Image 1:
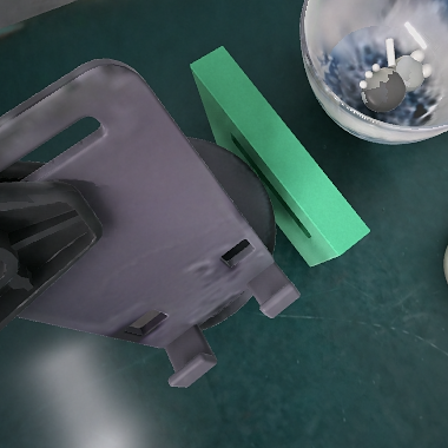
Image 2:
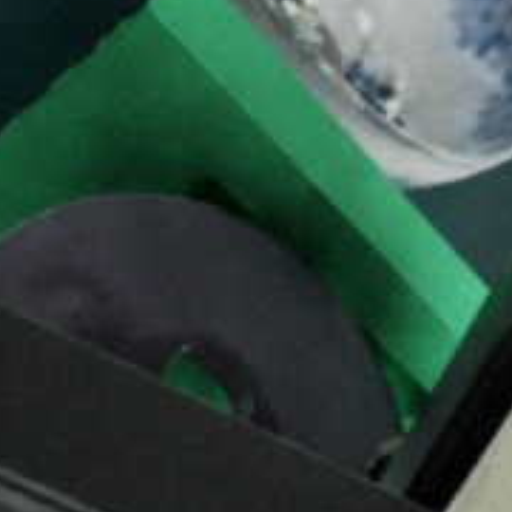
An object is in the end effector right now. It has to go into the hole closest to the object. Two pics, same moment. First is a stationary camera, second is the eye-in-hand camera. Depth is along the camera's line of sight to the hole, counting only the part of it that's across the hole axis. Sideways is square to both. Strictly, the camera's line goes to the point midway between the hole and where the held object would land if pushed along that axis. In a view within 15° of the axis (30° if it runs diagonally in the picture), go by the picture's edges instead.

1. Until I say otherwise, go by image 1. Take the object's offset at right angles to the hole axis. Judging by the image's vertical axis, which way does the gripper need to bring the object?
Down
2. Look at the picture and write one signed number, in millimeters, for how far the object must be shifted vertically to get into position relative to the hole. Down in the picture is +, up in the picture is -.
+7.5 mm
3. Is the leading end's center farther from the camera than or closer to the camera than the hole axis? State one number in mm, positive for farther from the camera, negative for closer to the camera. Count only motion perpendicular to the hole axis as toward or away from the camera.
-4.5
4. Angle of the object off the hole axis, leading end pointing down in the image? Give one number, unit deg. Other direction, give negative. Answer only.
-2
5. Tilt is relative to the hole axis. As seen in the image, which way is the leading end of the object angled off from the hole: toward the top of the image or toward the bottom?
top
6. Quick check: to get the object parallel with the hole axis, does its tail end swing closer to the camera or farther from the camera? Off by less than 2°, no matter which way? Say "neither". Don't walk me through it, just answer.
closer
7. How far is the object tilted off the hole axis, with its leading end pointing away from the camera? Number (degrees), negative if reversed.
-4
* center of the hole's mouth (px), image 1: [270, 186]
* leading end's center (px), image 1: [256, 175]
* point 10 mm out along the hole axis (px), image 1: [252, 198]
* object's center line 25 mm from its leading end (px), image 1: [211, 208]
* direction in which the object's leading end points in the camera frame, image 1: [0.78, -0.61, 0.11]
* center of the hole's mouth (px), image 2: [314, 306]
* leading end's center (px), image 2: [310, 281]
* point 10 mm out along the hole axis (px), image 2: [296, 341]
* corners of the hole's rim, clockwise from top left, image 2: [173, 197], [208, 172], [440, 404], [404, 420]
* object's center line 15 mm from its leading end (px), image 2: [277, 338]
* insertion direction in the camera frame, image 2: [0.18, -0.65, 0.74]
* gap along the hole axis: 3.2 mm
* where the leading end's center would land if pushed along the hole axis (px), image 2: [316, 270]
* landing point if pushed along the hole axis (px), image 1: [262, 171]
